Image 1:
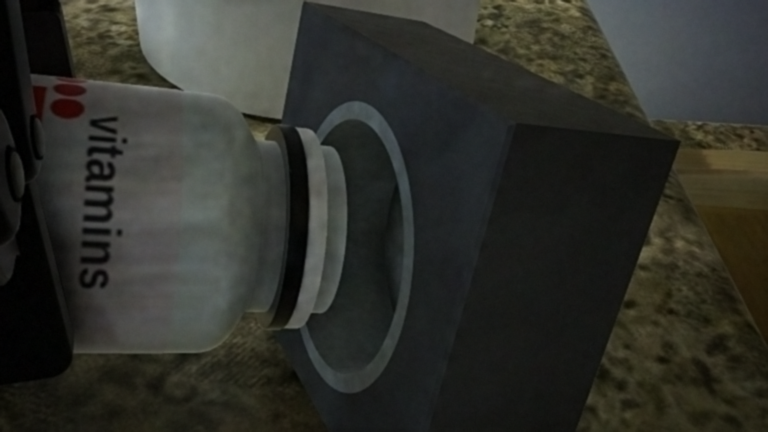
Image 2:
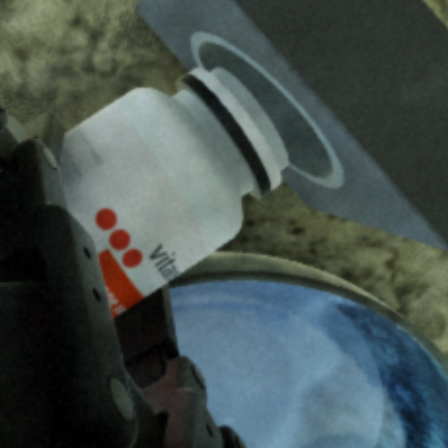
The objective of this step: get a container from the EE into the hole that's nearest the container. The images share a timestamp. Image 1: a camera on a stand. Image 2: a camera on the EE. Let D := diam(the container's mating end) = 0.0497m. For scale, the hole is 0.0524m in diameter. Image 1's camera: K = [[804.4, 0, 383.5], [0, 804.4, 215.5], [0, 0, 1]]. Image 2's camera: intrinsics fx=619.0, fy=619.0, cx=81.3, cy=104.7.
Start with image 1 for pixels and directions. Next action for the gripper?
Swing the container's rear end 8° toward the viewer, pivoting on its leading end. Move the container 3 mm toward the bottom of the picture. Then push it straight in.

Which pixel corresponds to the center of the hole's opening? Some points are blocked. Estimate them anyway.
[342, 245]

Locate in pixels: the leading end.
[322, 229]

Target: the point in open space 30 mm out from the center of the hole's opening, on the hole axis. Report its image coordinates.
[198, 242]

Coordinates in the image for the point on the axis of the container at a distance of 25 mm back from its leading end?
[198, 222]

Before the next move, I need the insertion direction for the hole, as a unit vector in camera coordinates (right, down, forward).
[0.89, 0.04, 0.46]

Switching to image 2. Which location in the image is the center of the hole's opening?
[261, 110]

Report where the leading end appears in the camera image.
[249, 117]

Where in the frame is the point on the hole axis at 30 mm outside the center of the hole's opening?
[184, 179]

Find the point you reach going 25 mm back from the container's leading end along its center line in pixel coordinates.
[177, 165]

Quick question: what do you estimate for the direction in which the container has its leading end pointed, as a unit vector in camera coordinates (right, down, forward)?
[0.83, -0.55, 0.02]

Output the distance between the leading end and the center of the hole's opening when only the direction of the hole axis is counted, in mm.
5

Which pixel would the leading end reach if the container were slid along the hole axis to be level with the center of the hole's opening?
[261, 106]

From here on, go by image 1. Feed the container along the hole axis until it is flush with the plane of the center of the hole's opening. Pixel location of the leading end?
[343, 230]
